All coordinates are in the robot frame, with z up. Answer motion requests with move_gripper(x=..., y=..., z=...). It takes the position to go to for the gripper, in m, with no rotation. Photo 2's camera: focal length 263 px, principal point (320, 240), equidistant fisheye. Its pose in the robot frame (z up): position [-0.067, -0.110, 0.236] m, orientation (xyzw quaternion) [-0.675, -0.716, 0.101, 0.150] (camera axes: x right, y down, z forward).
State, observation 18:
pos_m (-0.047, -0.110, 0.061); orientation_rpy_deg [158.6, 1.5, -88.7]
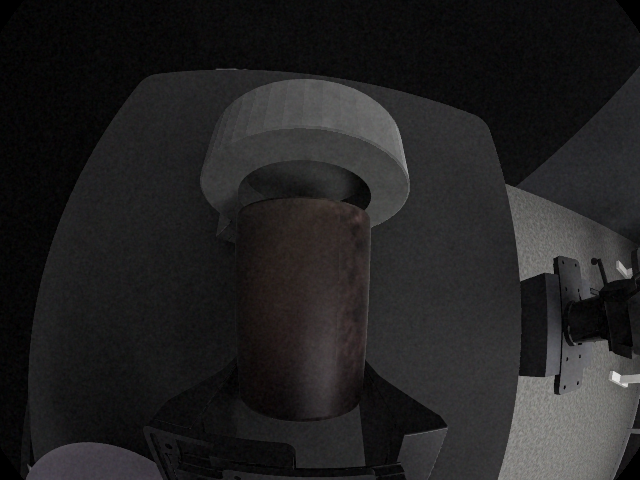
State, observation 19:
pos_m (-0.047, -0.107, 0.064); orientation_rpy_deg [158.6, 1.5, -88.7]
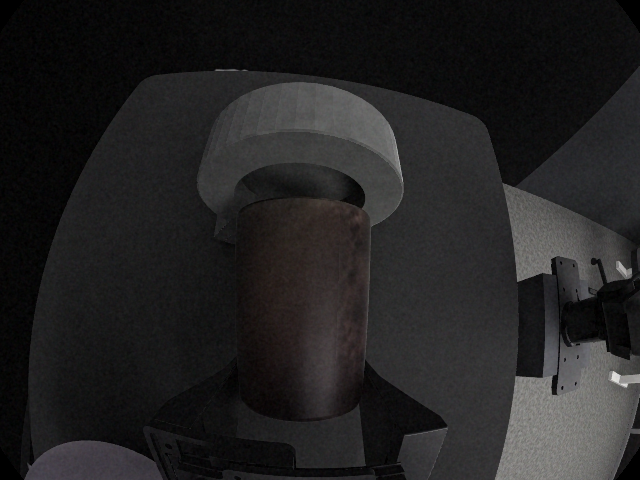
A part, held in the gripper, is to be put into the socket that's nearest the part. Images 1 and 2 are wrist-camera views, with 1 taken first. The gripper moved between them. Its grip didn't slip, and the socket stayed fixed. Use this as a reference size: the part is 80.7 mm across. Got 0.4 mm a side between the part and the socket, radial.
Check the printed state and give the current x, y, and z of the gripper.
(-0.047, -0.107, 0.064)

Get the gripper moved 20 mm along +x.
move_gripper(x=-0.027, y=-0.107, z=0.064)

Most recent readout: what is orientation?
[158.6, 1.5, -88.7]

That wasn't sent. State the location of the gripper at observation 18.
(-0.047, -0.110, 0.061)
